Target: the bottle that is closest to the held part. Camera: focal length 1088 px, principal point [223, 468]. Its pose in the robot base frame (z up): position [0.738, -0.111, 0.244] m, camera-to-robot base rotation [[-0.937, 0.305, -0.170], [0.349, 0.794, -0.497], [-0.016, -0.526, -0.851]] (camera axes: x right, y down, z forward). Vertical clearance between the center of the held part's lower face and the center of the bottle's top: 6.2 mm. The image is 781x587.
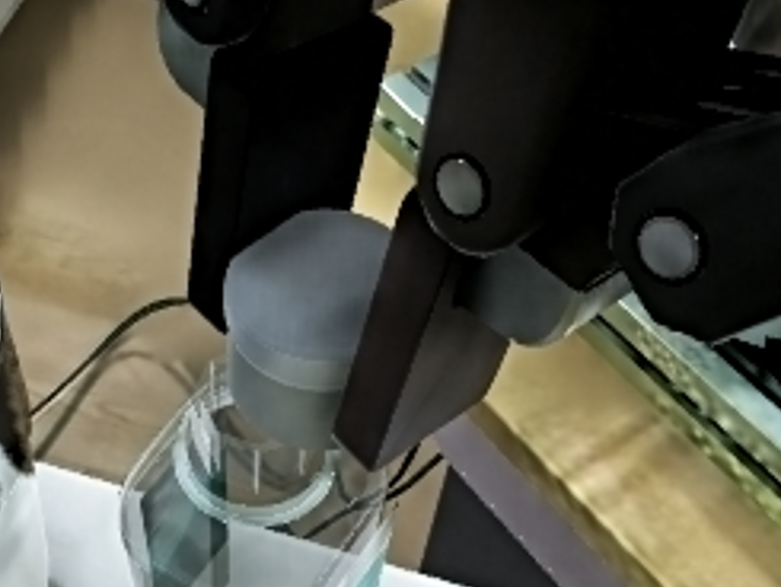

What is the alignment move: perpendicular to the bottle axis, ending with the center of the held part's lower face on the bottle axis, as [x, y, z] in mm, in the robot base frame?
[6.8, -3.9, 0.0]

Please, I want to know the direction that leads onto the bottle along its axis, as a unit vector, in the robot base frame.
[0.00, 0.00, -1.00]

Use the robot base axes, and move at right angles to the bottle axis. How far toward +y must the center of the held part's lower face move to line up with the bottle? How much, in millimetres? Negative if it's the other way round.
-3.9

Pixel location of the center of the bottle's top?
[256, 396]

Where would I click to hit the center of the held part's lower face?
[317, 376]

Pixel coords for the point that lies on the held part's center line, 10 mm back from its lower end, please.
[320, 328]

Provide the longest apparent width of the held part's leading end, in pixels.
178

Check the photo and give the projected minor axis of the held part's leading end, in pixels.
144

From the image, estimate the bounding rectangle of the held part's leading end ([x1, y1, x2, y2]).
[228, 307, 406, 452]

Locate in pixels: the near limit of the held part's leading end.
[314, 452]

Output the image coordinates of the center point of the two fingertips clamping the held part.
[333, 349]

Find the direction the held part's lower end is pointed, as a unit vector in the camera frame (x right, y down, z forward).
[0.03, 0.51, 0.86]

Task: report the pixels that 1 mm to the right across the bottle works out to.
7.4

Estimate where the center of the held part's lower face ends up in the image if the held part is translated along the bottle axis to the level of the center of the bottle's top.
[314, 404]

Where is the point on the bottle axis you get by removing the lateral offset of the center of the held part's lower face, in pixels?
[257, 369]
